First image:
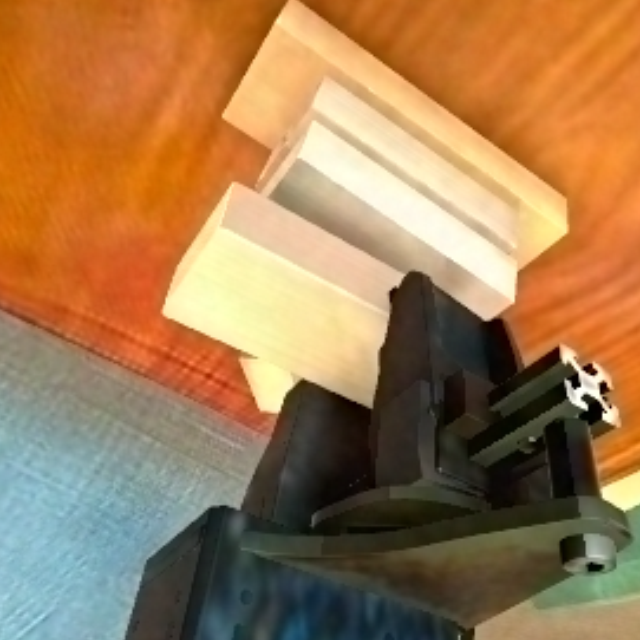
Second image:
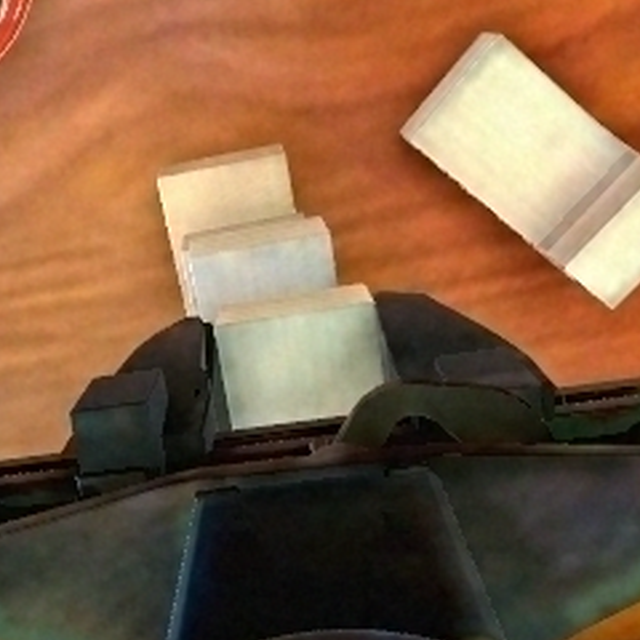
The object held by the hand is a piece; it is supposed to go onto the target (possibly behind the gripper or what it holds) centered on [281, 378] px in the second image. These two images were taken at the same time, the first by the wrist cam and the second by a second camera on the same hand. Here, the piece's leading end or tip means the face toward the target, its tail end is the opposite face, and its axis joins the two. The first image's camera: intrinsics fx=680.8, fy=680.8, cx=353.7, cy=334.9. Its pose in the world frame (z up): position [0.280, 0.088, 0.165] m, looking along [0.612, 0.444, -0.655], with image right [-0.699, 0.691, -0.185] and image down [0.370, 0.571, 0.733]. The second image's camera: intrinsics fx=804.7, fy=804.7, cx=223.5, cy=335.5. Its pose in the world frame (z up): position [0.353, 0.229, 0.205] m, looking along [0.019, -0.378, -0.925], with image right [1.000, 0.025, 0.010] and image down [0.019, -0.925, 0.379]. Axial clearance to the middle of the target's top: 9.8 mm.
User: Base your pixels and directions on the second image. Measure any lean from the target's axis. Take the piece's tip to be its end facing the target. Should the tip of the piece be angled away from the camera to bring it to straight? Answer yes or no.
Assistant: no
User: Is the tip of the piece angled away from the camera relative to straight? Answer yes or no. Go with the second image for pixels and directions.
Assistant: yes
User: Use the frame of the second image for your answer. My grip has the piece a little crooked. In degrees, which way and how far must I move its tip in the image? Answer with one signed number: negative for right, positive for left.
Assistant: 3°
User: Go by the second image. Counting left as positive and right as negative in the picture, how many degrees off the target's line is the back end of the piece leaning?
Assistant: 3°
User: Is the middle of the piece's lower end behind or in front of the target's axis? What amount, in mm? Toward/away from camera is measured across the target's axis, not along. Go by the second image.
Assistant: Behind, 9.1 mm
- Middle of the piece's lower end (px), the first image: (326, 289)
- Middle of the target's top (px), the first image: (376, 269)
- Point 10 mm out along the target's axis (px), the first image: (369, 299)
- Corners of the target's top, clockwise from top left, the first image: (297, 154), (517, 302), (437, 359), (236, 237)
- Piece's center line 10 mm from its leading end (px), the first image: (321, 321)
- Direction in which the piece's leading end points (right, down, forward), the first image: [0.07, -0.75, 0.66]
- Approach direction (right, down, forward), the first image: [0.19, -0.73, 0.65]
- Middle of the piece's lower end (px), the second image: (312, 433)
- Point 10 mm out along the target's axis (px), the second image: (285, 399)
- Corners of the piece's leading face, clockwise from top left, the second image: (217, 304), (366, 281), (401, 552), (265, 568)
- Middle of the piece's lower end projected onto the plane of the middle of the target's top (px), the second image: (308, 411)
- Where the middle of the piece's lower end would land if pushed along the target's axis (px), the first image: (334, 260)
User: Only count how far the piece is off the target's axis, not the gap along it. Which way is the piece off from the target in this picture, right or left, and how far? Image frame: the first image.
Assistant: Left, 10.0 mm
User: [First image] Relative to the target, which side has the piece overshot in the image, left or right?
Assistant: Left
